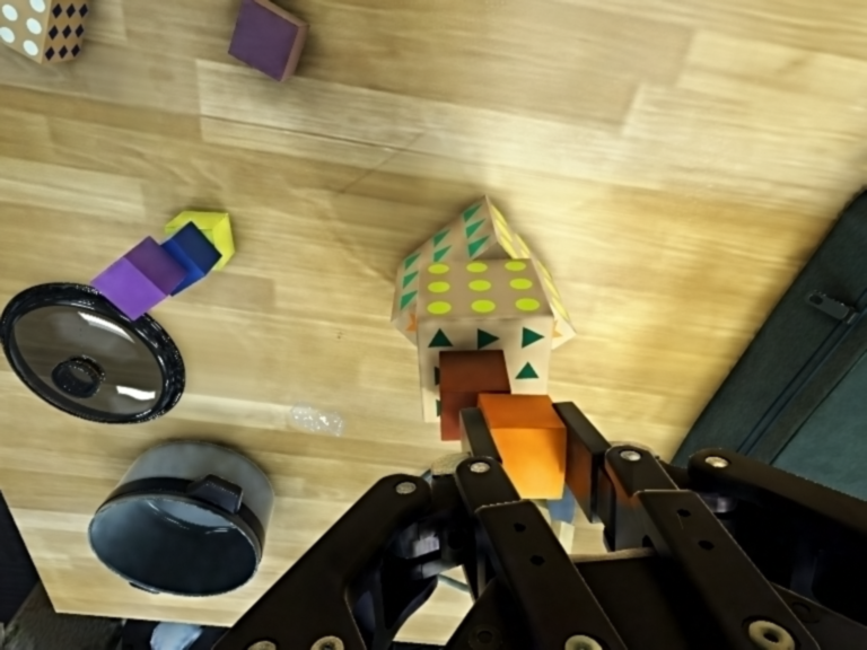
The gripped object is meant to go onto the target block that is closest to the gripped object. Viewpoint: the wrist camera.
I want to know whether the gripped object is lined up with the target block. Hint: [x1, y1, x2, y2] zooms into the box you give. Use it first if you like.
[370, 340, 590, 560]
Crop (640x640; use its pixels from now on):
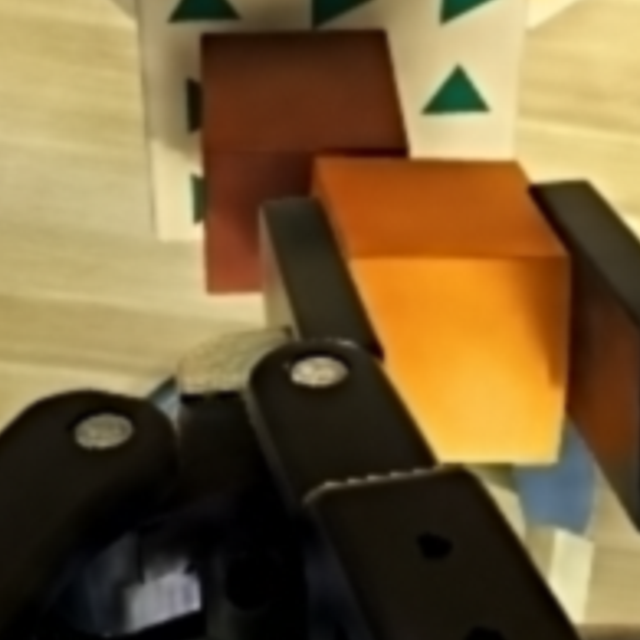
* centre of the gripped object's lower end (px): [406, 251]
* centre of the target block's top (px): [304, 224]
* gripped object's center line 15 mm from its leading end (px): [434, 313]
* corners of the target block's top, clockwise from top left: [200, 151], [411, 146], [401, 293], [205, 297]
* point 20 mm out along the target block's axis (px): [316, 345]
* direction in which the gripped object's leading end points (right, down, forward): [-0.06, -0.28, 0.96]
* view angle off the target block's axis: 43 deg
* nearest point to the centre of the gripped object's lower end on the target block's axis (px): [307, 252]
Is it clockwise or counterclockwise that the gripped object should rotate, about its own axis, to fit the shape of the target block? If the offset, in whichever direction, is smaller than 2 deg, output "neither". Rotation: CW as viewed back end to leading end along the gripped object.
counterclockwise
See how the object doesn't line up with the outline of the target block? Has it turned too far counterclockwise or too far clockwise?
clockwise
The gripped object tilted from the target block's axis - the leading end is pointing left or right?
left
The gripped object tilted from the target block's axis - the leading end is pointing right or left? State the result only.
left
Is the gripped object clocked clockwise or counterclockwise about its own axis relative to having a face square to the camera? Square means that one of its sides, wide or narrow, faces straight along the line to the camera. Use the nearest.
clockwise
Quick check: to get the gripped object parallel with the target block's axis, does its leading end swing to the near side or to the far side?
near side
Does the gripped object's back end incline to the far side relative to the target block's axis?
no
